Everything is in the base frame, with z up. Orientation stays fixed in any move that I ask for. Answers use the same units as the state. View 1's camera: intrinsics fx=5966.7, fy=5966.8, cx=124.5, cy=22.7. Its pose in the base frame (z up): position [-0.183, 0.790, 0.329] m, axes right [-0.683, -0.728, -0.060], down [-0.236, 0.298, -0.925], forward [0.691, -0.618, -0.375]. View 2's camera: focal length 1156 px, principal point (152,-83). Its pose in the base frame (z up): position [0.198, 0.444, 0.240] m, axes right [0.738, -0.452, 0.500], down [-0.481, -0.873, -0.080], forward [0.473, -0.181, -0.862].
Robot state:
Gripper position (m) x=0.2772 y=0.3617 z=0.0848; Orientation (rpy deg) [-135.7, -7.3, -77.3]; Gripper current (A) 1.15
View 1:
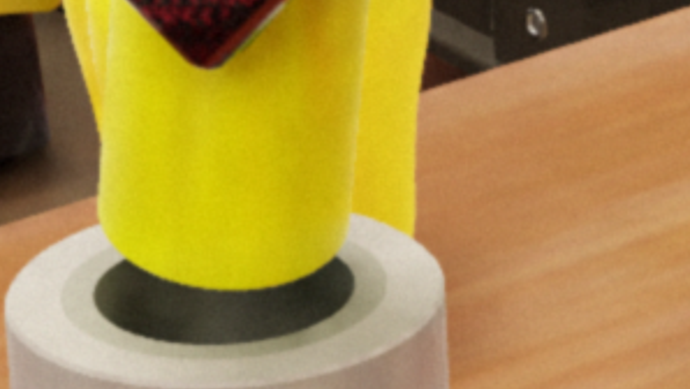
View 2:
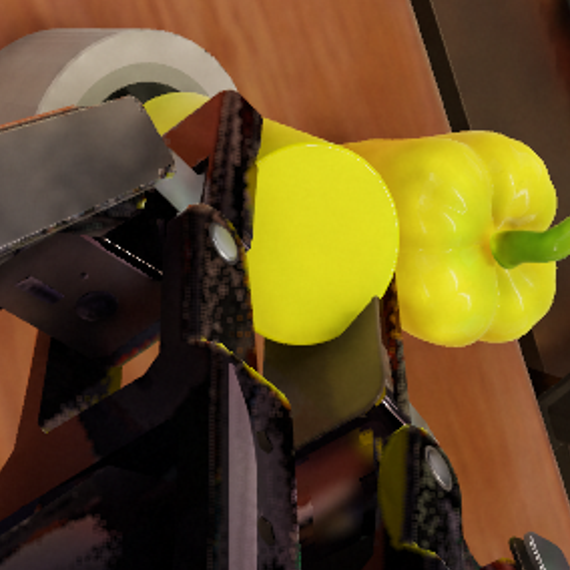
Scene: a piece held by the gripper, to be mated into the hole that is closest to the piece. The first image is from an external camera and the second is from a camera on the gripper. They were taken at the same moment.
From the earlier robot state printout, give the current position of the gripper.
x=0.2772 y=0.3617 z=0.0848

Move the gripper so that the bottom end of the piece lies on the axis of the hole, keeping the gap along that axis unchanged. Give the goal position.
x=0.2751 y=0.3642 z=0.0848
